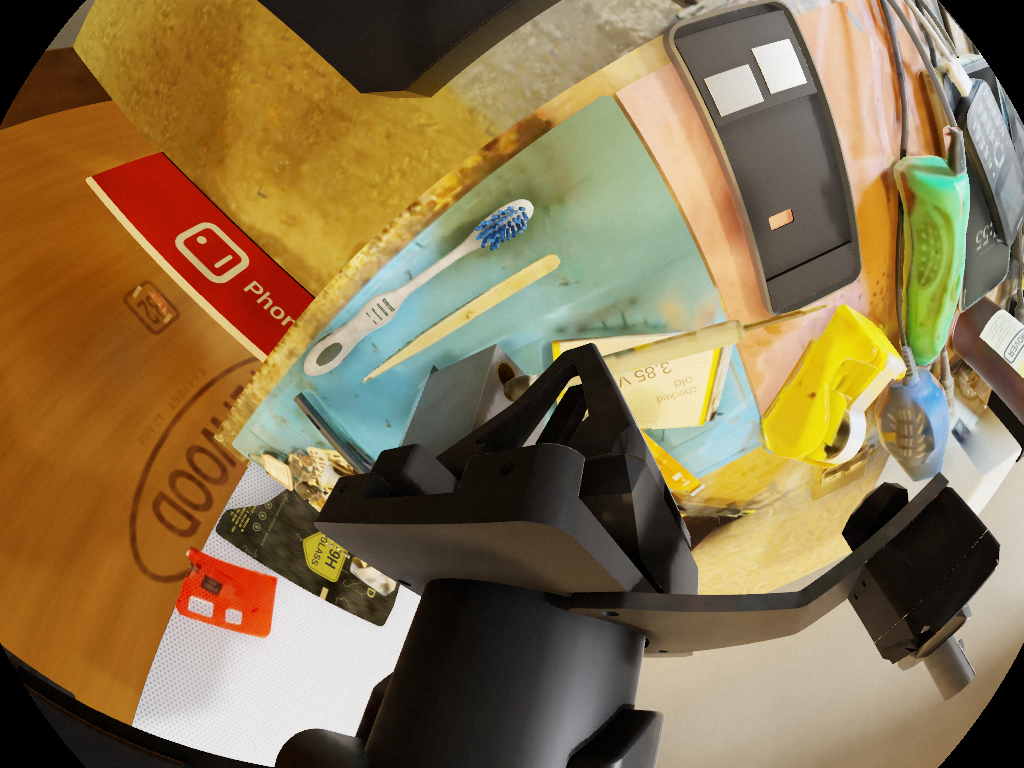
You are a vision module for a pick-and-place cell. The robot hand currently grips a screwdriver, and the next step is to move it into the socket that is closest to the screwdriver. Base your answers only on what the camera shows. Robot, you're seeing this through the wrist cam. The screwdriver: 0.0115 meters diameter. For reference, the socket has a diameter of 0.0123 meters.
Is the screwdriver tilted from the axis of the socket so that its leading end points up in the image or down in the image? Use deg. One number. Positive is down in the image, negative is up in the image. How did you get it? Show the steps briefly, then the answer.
Leading end at (509, 392)
50 mm back along its center line: (615, 363)
If it were straight, that would be at (612, 354)
The difference has a component of 9.1 px down in the image
At about 2.64 px/mm, that's 9.1 / 2.64 = 3.4 mm
Its rear end leans asin(3.4 / 50) = 4° that way, so its leading end points up in the image
So: -4

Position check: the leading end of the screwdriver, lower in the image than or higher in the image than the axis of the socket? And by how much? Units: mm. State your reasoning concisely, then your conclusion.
Leading end at (509, 392), socket at (507, 376)
Gap along the axis ≈ 0.7 mm
Pushed straight in, it lands at (508, 392)
Its miss has a component of 15.9 px down in the image
Scale that way ≈ 2.25 px/mm
Offset = 15.9 / 2.25 = 7.1 mm
So: Lower, 7.1 mm

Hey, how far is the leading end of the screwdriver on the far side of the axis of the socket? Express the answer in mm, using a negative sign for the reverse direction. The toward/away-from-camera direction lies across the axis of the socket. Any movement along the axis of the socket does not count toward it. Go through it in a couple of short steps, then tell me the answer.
Leading end at (509, 392), socket at (507, 376)
Gap along the axis ≈ 0.7 mm
Pushed straight in, it lands at (508, 392)
Its miss has a component of 4.4 px closer to the camera
Scale that way ≈ 1.25 px/mm
Offset = 4.4 / 1.25 = 3.5 mm
So: -3.5

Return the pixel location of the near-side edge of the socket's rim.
(499, 378)

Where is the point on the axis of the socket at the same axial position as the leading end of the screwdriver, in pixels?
(508, 375)
